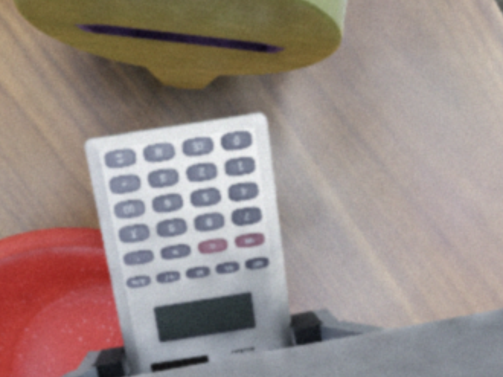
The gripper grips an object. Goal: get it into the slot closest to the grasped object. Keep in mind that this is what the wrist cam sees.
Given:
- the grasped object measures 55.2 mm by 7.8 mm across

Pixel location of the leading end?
x=174, y=125
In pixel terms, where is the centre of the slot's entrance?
x=181, y=38
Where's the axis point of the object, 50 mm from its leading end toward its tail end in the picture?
x=200, y=283
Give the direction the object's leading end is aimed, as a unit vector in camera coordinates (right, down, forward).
[-0.15, -0.97, -0.19]
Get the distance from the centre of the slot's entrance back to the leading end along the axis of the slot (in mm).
24.8 mm
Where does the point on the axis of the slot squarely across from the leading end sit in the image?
x=174, y=125
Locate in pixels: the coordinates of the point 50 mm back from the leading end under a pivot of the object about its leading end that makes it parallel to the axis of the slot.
x=161, y=286
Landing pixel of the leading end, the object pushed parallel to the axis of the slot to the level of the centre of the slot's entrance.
x=181, y=38
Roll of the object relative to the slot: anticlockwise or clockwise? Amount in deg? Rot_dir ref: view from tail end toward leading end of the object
0 degrees
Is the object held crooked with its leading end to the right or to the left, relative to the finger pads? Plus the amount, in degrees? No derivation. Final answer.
Right, 2 degrees
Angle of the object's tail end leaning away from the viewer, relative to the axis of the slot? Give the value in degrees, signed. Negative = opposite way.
1
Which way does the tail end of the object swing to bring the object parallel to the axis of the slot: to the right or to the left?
Left
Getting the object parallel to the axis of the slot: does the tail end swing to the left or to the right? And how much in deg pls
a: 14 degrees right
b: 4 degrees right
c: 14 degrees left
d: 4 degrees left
c
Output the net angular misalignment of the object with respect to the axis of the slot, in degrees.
14 degrees
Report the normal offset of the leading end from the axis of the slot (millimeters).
0.1 mm
